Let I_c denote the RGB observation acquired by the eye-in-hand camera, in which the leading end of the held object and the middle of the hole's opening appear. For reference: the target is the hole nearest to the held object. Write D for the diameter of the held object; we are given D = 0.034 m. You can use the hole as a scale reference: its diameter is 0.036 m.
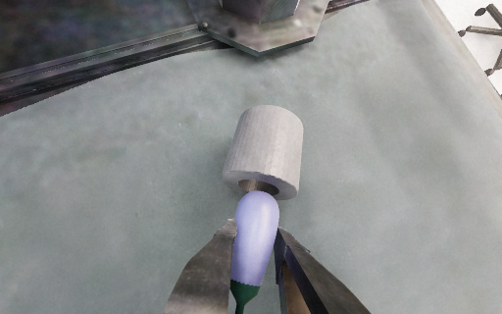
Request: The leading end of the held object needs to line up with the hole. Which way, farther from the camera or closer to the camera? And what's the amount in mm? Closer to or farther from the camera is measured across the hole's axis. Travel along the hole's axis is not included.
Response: Hard to tell from this view: probably between 5 mm closer and 6 mm farther. A closer look or another angle would help.
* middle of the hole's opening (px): (258, 188)
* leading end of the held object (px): (261, 192)
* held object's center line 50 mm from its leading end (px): (249, 260)
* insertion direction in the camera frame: [0.21, -0.86, 0.47]
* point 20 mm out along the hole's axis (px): (253, 212)
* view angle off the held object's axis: 73°
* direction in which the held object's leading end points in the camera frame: [0.20, -0.86, 0.47]
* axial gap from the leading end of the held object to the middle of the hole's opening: 2 mm
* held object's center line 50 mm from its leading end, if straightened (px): (248, 260)
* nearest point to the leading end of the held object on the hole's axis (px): (257, 190)
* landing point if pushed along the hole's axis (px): (261, 189)
